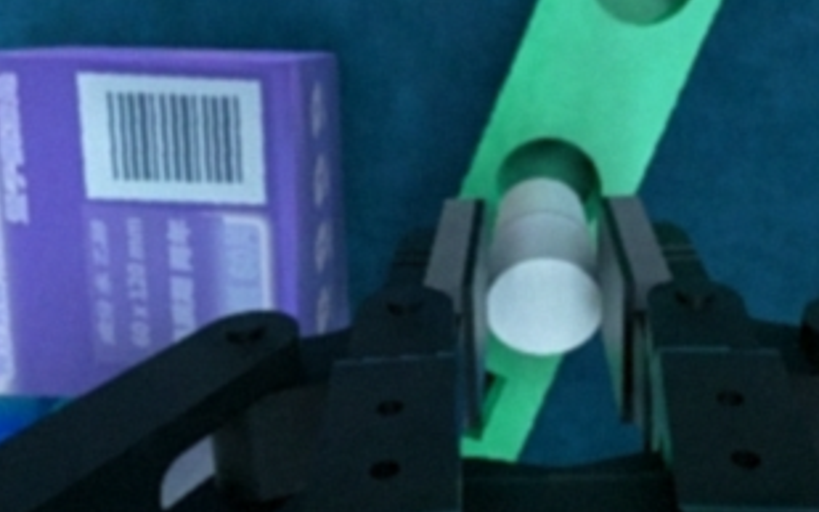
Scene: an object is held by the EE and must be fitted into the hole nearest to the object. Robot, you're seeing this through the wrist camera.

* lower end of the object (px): [540, 213]
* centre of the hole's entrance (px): [547, 191]
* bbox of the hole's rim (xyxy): [493, 137, 602, 244]
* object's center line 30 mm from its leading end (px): [544, 309]
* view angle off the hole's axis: 11°
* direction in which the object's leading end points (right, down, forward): [-0.02, -0.51, 0.86]

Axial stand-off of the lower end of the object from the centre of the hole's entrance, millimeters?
Hard to tell from nearly end-on: probably 0 to 14 mm. A side view would help.
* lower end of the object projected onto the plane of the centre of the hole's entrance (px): [540, 208]

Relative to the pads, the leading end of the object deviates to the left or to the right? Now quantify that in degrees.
0°

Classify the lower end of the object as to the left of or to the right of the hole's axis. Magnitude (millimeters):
left, 2 mm

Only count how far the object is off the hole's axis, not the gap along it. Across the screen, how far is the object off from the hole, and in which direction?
2 mm to the left

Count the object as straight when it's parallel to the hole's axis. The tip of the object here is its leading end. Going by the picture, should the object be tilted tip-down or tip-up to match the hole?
tip-down

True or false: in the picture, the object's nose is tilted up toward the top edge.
True

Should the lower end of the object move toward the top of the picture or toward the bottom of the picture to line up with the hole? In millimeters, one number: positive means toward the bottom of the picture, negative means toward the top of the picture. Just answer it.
-4
